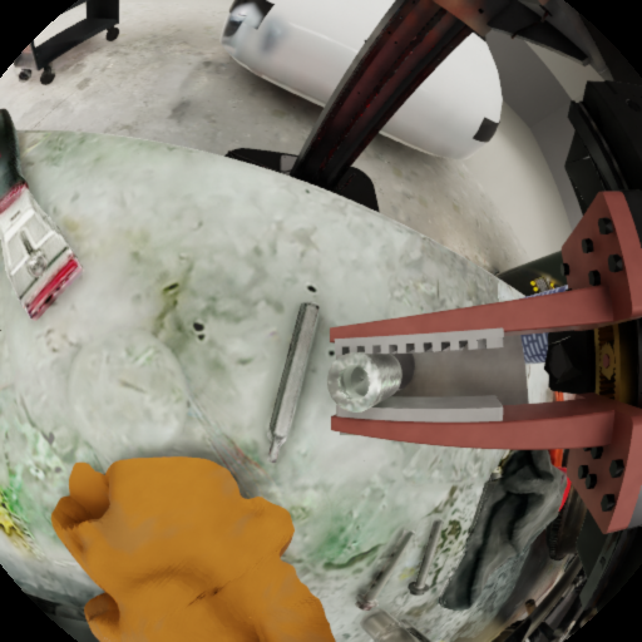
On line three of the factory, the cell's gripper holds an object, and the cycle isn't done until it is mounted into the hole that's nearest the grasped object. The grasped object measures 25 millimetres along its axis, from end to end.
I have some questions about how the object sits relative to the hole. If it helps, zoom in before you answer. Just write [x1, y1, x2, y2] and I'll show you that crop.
[300, 280, 480, 460]
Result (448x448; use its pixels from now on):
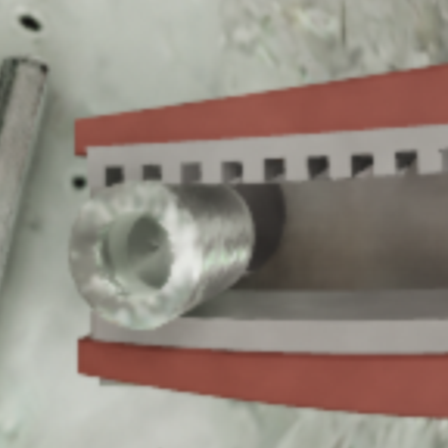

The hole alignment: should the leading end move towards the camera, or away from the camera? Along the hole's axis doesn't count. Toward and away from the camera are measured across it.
away

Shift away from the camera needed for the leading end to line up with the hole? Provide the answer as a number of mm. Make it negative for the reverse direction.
3.0

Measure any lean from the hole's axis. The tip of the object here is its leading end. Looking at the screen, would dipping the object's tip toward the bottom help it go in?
Yes

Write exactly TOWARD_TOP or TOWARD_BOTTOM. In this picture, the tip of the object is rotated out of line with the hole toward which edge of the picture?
TOWARD_TOP

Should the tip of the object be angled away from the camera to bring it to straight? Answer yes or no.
no

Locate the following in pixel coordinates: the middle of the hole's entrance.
(232, 214)

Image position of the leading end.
(206, 235)

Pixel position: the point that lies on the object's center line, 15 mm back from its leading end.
(168, 246)

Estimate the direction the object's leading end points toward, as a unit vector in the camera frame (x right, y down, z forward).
[0.46, 0.11, 0.88]

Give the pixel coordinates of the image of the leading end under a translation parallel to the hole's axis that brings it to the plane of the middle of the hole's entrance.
(248, 238)

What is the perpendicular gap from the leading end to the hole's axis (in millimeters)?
4.4
